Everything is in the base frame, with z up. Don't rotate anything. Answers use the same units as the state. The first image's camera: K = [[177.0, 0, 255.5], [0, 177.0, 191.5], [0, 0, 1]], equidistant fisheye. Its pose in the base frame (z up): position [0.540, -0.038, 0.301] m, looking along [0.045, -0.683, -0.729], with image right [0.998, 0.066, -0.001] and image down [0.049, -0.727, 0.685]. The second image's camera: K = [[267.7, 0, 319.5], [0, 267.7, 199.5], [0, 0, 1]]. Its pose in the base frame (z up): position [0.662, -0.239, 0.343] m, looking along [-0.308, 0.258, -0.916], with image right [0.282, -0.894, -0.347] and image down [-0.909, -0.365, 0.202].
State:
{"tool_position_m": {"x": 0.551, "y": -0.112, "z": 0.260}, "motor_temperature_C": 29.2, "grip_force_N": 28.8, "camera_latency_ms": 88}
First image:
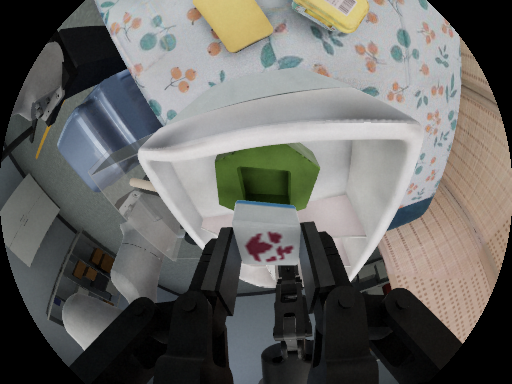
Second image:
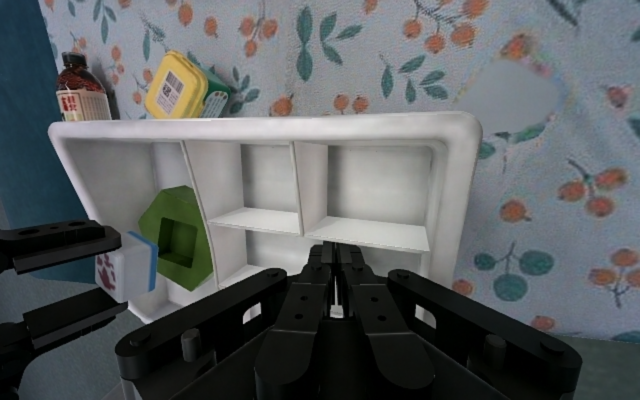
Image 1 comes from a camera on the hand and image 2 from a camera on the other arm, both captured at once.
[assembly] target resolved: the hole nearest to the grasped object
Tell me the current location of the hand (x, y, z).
{"x": 0.551, "y": -0.112, "z": 0.260}
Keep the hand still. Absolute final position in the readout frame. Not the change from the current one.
{"x": 0.551, "y": -0.112, "z": 0.260}
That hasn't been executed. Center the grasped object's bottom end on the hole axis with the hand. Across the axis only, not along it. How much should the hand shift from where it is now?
{"x": 0.000, "y": 0.003, "z": 0.000}
